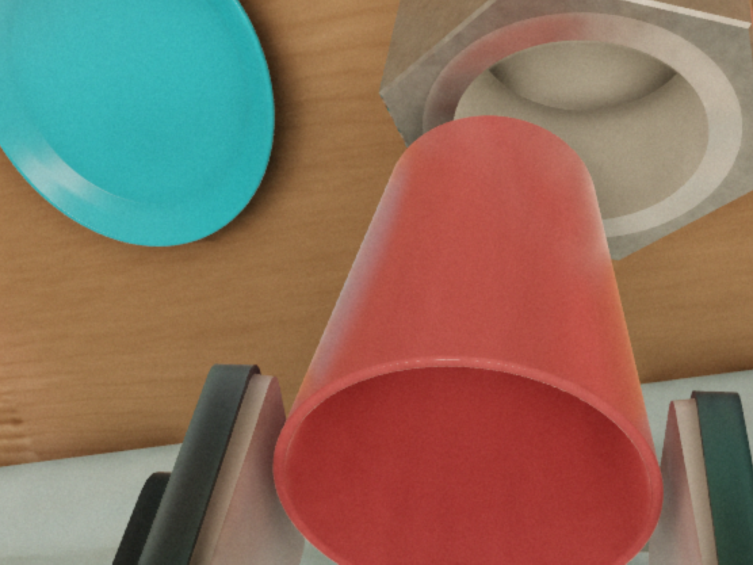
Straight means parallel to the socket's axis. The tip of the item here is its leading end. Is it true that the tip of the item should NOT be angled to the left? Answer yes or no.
yes
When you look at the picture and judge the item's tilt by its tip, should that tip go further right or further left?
The tip should go further right.
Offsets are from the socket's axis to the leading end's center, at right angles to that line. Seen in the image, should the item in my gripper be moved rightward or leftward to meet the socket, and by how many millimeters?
Rightward, 12 mm
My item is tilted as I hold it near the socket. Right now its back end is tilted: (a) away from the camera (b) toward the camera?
b
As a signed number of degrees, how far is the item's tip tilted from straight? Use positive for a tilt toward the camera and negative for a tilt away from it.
-13.1°
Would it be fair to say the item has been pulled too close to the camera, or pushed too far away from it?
pushed
